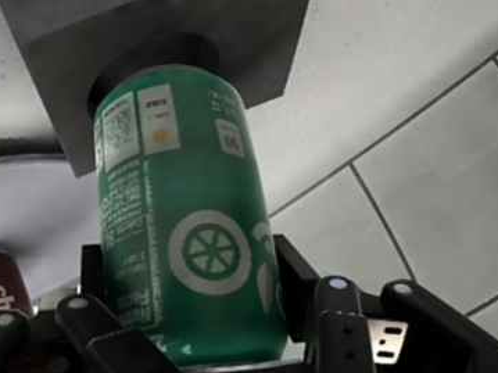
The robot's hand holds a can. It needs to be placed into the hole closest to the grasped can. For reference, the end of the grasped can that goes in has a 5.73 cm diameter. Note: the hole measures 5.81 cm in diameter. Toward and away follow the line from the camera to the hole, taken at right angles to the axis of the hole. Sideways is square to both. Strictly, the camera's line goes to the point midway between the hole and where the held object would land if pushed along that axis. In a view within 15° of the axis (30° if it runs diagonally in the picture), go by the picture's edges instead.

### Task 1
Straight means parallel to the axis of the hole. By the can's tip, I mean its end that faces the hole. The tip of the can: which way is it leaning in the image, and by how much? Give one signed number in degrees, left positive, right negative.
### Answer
-16.7°

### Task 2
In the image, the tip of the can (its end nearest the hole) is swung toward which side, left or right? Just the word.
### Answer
right

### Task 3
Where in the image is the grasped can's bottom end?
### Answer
[166, 102]

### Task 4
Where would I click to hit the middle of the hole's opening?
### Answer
[155, 85]

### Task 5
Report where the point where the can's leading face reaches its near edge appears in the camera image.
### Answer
[148, 65]

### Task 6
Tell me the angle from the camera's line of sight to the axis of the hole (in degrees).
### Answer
56.7 degrees

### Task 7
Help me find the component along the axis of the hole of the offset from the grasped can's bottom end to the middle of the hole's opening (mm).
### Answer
10 mm

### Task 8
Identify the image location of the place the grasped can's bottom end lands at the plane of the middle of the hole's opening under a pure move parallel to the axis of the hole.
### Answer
[156, 85]
